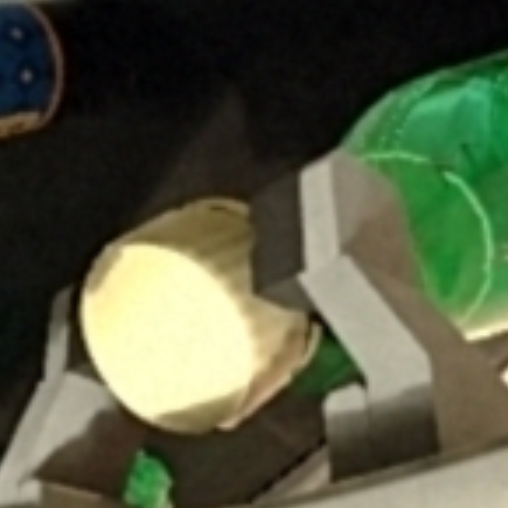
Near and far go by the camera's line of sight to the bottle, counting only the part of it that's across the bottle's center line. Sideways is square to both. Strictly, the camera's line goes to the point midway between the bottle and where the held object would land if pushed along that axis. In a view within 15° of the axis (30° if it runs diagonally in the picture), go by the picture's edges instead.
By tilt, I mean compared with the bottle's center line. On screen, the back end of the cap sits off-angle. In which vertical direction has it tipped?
Down
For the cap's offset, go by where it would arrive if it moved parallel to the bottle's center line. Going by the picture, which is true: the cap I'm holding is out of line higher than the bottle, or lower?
higher
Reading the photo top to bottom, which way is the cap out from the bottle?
Toward the top
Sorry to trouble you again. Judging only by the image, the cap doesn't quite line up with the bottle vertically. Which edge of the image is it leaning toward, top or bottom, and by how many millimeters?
Top, 8.3 mm
